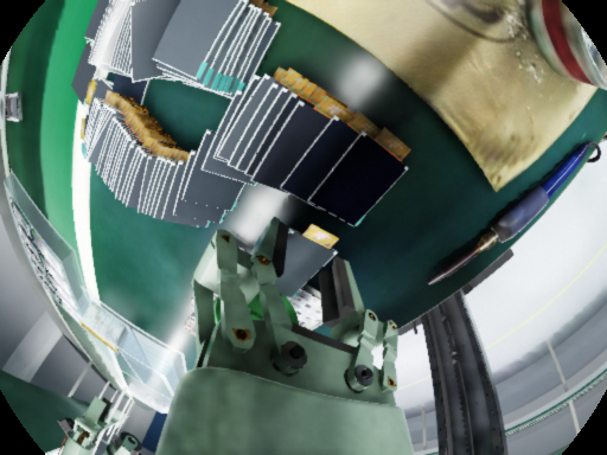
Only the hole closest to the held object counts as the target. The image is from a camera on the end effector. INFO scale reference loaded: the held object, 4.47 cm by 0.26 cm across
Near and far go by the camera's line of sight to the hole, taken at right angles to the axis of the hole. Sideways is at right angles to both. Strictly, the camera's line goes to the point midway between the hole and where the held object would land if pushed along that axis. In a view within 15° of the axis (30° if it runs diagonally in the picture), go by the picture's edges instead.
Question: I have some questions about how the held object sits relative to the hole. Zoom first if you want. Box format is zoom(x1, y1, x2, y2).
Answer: zoom(210, 200, 350, 340)
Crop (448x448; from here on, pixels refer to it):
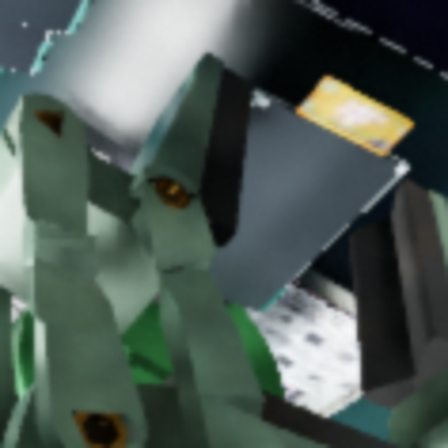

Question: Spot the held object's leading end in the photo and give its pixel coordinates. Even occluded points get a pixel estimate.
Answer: [194, 290]

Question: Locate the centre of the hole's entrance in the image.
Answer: [163, 374]

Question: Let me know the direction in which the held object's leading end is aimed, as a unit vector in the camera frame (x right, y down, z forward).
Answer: [-0.59, 0.70, 0.40]

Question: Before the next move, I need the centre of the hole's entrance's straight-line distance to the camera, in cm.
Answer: 18.9 cm

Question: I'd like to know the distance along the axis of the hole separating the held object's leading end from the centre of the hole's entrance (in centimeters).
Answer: 0.63 cm

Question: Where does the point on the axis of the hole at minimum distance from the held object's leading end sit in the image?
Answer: [175, 364]

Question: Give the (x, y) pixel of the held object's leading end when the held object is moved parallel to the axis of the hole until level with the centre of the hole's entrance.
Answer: [182, 301]

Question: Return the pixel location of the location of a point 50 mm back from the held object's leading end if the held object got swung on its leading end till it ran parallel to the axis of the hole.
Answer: [307, 179]

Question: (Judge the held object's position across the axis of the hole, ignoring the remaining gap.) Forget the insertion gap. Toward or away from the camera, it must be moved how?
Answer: Toward the camera

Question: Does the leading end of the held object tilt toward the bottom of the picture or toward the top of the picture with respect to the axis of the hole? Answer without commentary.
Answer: down

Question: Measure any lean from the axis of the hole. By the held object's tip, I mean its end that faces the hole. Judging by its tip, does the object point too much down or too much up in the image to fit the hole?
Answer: down

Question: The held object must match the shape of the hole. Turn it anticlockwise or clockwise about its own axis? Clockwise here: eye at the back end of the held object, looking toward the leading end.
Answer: clockwise

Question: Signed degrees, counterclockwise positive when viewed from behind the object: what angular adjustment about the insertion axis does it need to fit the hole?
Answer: -19

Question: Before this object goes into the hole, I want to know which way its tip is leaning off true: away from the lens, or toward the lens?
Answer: Toward the lens

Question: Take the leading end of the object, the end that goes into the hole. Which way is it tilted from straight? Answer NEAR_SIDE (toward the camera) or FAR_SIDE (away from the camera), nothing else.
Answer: NEAR_SIDE

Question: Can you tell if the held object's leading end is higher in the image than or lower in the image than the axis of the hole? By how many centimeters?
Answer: higher, 1.05 cm

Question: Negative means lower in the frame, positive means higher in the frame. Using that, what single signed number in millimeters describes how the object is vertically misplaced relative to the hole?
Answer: +10.5 mm

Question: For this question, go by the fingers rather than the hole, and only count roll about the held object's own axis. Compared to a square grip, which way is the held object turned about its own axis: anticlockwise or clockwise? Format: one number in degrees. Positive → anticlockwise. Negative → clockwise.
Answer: 13
